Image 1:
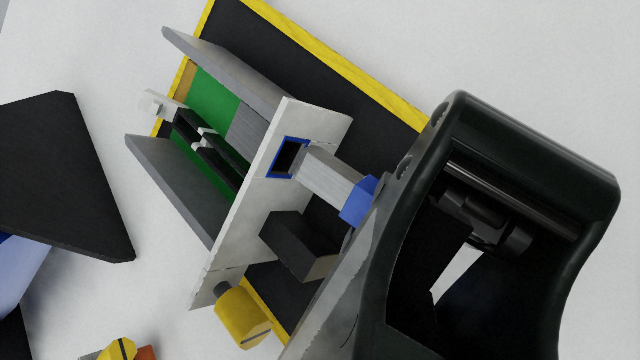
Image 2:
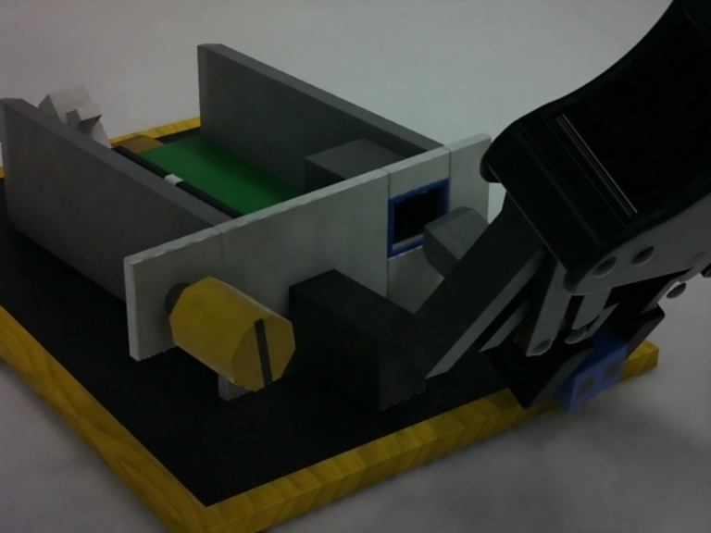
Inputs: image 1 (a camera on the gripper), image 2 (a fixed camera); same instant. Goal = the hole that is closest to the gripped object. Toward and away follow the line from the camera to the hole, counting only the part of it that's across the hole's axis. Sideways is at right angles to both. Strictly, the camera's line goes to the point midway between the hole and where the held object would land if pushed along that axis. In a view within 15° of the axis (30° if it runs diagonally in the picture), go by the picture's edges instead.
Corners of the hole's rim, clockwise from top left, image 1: (286, 140), (305, 144), (290, 175), (270, 173)
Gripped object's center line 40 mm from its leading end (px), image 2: (567, 348)
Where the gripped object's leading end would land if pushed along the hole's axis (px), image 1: (293, 152)
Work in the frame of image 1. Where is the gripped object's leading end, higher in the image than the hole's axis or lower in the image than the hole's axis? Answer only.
Higher
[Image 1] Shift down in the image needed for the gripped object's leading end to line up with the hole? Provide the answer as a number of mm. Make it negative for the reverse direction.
3.1
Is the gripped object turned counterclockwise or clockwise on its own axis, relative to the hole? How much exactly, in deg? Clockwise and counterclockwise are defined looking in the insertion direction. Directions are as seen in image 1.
Counterclockwise, 12°
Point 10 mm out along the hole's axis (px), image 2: (451, 234)
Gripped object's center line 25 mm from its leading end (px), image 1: (358, 197)
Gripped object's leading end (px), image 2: (441, 226)
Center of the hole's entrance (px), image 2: (418, 218)
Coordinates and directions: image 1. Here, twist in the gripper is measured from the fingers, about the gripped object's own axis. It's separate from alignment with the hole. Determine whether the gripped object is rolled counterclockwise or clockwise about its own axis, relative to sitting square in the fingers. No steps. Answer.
Counterclockwise
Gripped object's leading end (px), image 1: (300, 158)
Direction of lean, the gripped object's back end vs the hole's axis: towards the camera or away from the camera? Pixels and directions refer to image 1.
Away
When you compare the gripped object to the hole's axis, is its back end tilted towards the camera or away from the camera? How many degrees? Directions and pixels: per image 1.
Away, 17°
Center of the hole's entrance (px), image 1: (288, 158)
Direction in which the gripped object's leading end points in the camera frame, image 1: [-0.79, -0.55, 0.26]
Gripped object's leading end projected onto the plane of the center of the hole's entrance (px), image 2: (428, 219)
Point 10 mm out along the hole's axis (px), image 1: (305, 173)
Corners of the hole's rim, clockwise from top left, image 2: (394, 204), (443, 186), (441, 231), (394, 249)
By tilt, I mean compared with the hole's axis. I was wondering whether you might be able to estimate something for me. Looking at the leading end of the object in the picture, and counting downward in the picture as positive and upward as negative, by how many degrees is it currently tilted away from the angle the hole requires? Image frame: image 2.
-15°
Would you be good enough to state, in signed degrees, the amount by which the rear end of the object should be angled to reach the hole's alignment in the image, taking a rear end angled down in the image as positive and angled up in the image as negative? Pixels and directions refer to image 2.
-15°
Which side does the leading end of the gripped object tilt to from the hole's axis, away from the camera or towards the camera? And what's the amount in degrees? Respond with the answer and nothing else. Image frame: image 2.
Towards, 9°
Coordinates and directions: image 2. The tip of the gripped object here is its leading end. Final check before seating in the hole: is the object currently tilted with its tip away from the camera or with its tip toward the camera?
It is tilted with its tip 9° toward the camera.
